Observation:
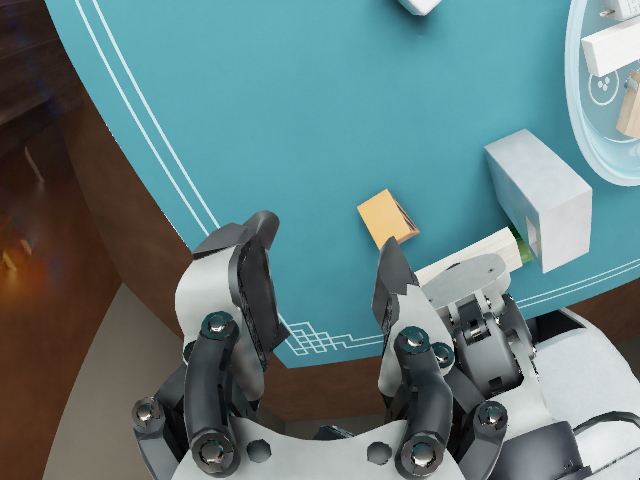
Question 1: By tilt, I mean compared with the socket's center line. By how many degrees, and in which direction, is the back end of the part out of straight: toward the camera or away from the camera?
4°, away from the camera
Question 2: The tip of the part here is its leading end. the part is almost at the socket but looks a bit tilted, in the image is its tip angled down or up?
its tip is angled up.
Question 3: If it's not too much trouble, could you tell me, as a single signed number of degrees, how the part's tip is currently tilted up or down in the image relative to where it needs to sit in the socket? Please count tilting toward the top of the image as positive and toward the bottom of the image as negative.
+3°
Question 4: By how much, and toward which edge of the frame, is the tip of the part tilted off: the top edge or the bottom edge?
3° toward the top edge
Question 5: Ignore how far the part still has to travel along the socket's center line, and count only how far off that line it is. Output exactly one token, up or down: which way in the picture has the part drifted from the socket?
down
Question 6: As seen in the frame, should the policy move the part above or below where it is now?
Above
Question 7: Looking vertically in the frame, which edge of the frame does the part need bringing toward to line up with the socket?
The top edge
